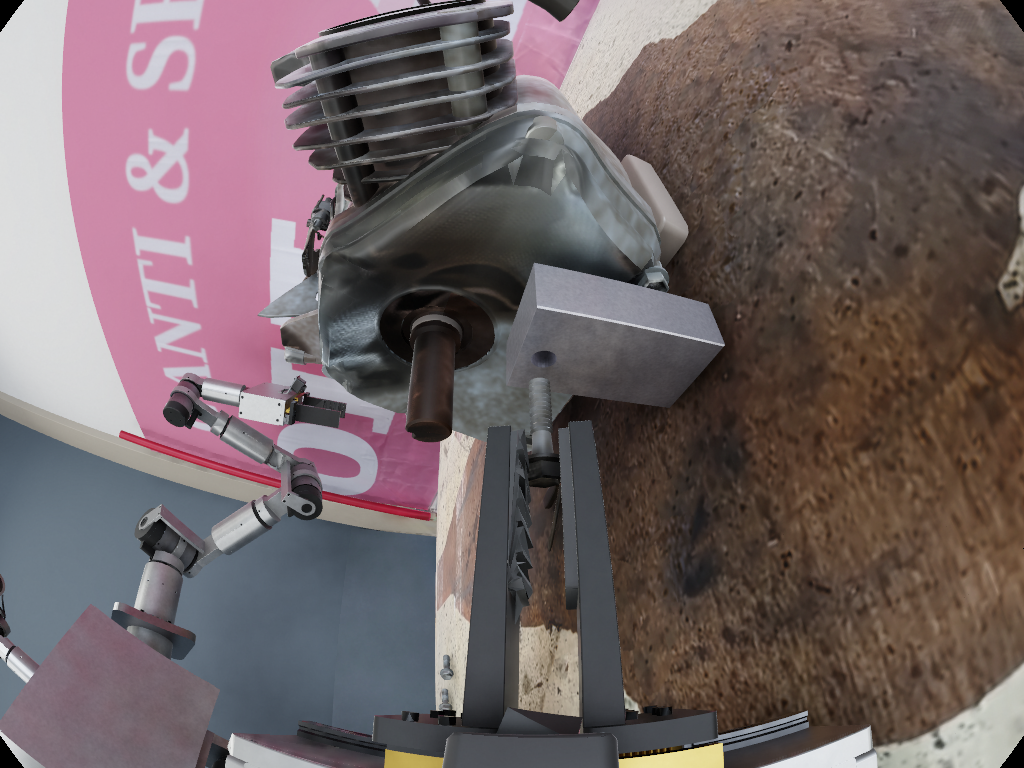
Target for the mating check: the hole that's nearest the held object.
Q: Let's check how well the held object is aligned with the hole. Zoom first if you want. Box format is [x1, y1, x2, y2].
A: [450, 330, 610, 490]
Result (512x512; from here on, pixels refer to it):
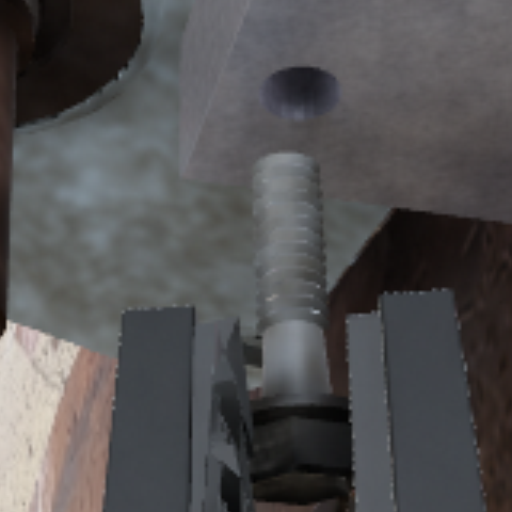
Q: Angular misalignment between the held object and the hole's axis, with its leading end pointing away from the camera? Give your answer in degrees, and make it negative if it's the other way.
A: -4
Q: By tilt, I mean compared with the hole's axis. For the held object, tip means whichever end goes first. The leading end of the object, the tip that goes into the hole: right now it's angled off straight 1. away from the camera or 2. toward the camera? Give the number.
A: 2
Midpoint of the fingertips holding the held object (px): (297, 394)
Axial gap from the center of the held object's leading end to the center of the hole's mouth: 7.9 mm
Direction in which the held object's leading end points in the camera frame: [-0.01, -0.85, 0.53]
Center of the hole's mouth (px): (300, 93)
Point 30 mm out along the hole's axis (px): (313, 324)
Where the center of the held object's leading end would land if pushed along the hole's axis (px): (282, 116)
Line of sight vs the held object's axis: 58°
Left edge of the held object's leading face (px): (251, 173)
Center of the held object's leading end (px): (285, 171)
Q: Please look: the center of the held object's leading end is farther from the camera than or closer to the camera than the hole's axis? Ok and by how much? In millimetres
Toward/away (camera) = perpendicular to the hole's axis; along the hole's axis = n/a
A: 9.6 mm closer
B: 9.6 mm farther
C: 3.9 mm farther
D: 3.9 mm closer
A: C
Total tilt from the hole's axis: 4°
